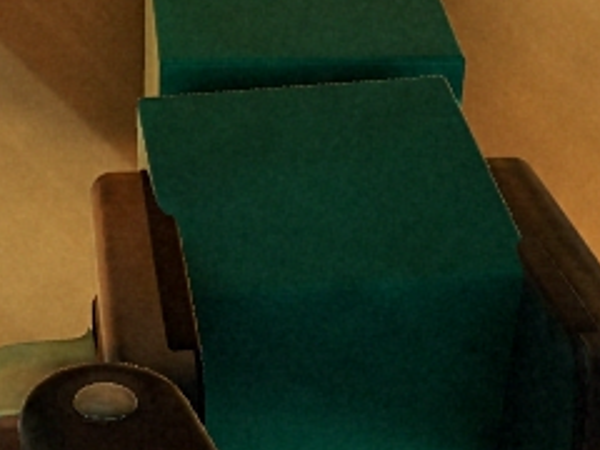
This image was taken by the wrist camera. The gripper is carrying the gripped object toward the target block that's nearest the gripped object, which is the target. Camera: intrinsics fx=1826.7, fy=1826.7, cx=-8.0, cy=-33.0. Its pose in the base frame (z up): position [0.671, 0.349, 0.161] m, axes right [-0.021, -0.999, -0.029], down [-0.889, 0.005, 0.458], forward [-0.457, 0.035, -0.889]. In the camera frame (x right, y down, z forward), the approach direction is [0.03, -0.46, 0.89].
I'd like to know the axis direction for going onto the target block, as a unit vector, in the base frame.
[0.00, 0.00, -1.00]
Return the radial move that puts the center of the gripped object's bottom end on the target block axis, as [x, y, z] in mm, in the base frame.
[0.0, -2.2, 0.0]
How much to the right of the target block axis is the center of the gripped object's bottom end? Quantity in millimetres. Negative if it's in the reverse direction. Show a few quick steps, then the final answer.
Leading end at [287, 208], target block at [305, 187]
Gap along the axis ≈ 3.6 mm
Pushed straight on, it lands at [283, 187]
Its miss has a component of 21.6 px to the left
Scale that way ≈ 10.15 px/mm
Offset = 21.6 / 10.15 = 2.1 mm
=> -2.1
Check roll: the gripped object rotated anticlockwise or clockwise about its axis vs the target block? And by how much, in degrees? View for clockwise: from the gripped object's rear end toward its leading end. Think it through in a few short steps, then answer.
Across its leading end, its midline runs from [138, 219] to [436, 197]
Matched to the target block, that would run from [138, 214] to [436, 202]
So it's rolled about 2° anticlockwise
=> Anticlockwise, 2°
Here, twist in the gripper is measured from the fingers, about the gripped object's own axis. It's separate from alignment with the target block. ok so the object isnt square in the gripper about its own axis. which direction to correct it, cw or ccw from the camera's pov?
cw
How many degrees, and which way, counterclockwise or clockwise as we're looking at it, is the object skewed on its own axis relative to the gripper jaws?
2 degrees counterclockwise
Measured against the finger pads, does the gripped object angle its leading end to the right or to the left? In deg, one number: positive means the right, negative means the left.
0
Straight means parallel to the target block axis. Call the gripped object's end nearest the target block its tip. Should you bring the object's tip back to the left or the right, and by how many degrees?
The right, 3°
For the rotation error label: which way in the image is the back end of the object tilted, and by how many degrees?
Right, 3°
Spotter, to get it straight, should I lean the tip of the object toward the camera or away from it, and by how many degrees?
Away from the camera, 3°
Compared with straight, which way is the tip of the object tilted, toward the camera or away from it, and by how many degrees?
Toward the camera, 3°
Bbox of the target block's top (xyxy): [154, 59, 468, 306]
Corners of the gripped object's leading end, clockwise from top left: [135, 94], [446, 72], [427, 313], [141, 334]
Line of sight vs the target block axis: 35°
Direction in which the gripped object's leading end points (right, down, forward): [-0.04, -0.49, 0.87]
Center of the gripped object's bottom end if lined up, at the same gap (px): [309, 208]
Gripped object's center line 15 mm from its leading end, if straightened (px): [306, 303]
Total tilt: 5°
